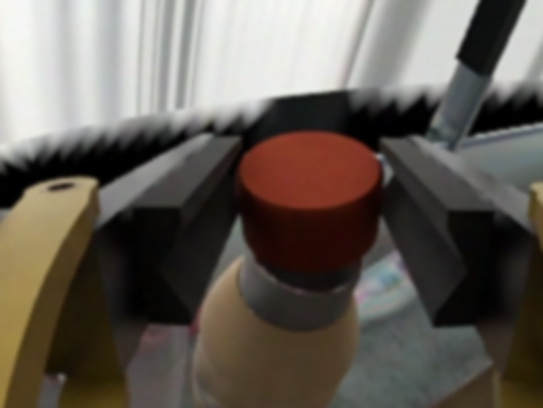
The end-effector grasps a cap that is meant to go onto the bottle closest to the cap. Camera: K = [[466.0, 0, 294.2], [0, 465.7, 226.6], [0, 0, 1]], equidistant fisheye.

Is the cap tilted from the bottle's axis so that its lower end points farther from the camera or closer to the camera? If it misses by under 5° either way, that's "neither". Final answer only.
neither
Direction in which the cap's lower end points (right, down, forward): [0.03, 0.76, 0.65]
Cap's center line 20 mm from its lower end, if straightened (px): (328, 170)
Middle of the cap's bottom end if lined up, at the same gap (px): (312, 233)
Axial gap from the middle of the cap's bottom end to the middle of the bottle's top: 6.3 mm

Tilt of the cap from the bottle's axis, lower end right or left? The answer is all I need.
Right

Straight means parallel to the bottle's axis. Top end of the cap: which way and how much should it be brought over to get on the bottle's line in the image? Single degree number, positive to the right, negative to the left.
15°

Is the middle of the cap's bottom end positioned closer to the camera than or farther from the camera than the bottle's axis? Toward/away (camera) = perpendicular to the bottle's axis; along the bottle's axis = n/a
Farther
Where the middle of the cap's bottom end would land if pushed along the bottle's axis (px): (305, 237)
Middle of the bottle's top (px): (307, 248)
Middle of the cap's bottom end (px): (310, 223)
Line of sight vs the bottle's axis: 44°
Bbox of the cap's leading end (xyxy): [241, 183, 379, 272]
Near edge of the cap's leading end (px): (293, 271)
